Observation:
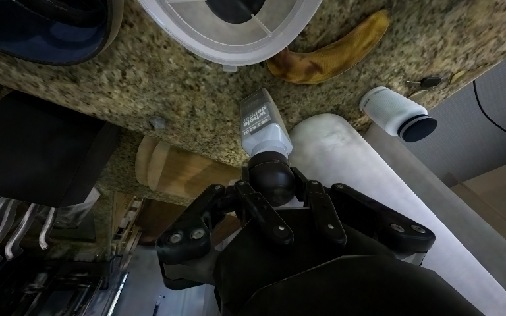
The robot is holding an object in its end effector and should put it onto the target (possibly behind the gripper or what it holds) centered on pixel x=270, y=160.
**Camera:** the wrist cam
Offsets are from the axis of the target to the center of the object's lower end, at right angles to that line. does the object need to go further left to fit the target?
no
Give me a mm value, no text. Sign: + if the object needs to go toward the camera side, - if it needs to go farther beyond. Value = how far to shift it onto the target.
3.2
